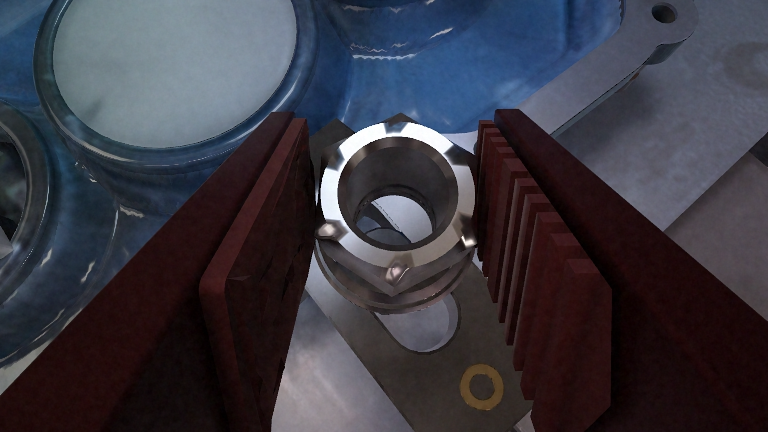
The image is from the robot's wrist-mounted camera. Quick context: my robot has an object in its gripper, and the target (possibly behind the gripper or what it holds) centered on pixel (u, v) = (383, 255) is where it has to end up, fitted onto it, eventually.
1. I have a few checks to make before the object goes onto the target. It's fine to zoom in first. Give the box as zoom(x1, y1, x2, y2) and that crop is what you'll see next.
zoom(230, 130, 500, 400)
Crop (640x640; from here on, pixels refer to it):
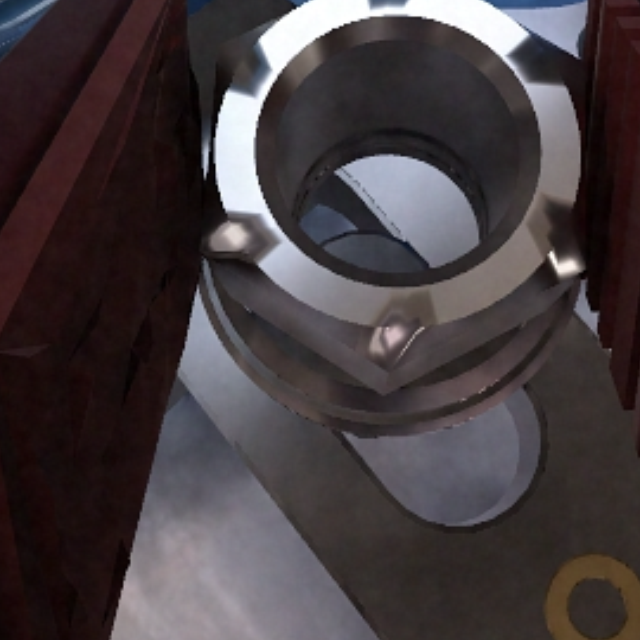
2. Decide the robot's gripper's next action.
Move the object 2 mm left and 2 mm toward the bottom of the picture. Then guide it straight on.
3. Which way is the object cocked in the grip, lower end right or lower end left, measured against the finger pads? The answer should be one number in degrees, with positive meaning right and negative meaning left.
0
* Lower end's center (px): (388, 241)
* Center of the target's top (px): (363, 298)
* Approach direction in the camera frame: [0.01, 0.28, 0.96]
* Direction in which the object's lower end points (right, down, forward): [0.00, 0.27, 0.96]
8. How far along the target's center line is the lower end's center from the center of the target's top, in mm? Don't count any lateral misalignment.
Can't tell exactly when looking along the axis: roughly 7 to 18 mm. A look from the side would help.
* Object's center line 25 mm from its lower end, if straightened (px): (392, 140)
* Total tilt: 1°
